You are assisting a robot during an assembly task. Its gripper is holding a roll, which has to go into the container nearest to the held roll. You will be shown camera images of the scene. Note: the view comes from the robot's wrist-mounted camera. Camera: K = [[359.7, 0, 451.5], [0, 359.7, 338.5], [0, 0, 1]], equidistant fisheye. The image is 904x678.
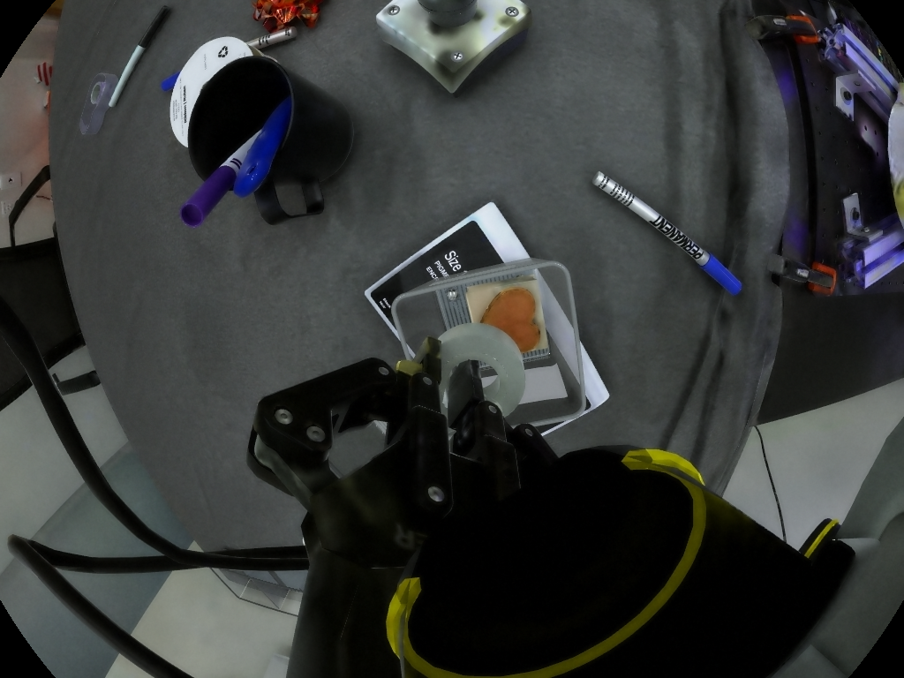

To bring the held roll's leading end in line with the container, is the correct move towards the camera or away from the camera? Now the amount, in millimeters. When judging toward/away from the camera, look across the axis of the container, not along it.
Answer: 2.8 mm towards

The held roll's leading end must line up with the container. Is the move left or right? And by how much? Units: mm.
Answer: 10.7 mm right

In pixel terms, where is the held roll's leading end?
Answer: (475, 367)

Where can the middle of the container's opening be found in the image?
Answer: (494, 362)

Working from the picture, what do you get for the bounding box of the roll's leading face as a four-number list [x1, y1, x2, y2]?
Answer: [428, 322, 523, 408]

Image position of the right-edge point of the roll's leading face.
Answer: (522, 369)

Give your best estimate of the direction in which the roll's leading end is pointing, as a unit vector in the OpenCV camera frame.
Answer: [0.10, -0.37, 0.92]

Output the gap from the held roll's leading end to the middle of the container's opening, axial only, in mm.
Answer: 2.7

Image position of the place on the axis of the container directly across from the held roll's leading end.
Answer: (494, 364)

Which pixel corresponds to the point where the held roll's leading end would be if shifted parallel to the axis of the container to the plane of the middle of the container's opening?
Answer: (475, 365)
